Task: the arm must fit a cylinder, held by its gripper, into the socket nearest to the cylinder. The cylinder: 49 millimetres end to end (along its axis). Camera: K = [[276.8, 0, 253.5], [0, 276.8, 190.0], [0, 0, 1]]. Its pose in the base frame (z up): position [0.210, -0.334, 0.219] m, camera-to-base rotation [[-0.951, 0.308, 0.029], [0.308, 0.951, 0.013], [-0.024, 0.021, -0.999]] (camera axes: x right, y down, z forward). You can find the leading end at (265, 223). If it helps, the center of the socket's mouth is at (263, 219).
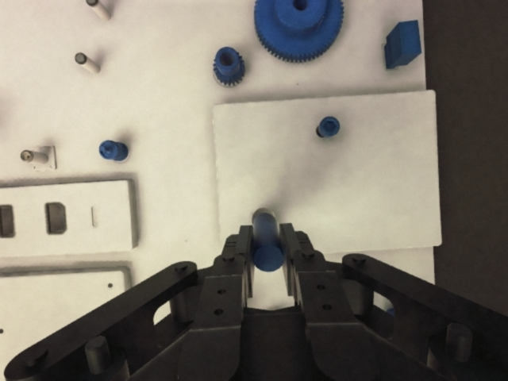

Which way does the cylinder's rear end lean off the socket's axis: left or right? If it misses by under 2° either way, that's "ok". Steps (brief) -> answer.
Leading end at (265, 223)
30 mm back along its center line: (267, 242)
If it were straight, that would be at (265, 231)
The difference has a component of 1.1 px right
At about 1.77 px/mm, that's 1.1 / 1.77 = 0.6 mm
Its rear end leans asin(0.6 / 30) = 1° that way, so its leading end points left
So: ok
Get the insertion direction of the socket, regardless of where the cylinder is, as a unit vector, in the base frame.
[0.00, 0.00, -1.00]
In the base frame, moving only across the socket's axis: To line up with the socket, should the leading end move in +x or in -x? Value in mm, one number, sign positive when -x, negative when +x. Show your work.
Move right ≈ -0.8 mm, along [-0.95, 0.31, 0.00]
Move down in the image ≈ -1.9 mm, along [0.31, 0.95, 0.00]
x: -0.8 × -0.95 + -1.9 × 0.31 = 0.2 mm
So: -0.2
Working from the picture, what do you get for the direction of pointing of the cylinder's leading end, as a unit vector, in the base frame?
[-0.05, -0.21, -0.98]
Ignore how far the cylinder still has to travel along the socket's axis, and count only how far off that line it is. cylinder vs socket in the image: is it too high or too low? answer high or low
low
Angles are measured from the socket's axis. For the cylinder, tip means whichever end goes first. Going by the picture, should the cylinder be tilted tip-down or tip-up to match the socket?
tip-down
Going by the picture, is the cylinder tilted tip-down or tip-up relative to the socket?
tip-up
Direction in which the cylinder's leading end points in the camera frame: [0.00, -0.24, 0.97]
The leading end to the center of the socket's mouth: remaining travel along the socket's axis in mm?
Unclear when looking along the axis: roughly 0 to 11 mm. A look from the side would settle it.
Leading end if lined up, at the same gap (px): (263, 220)
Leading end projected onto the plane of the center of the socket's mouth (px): (264, 222)
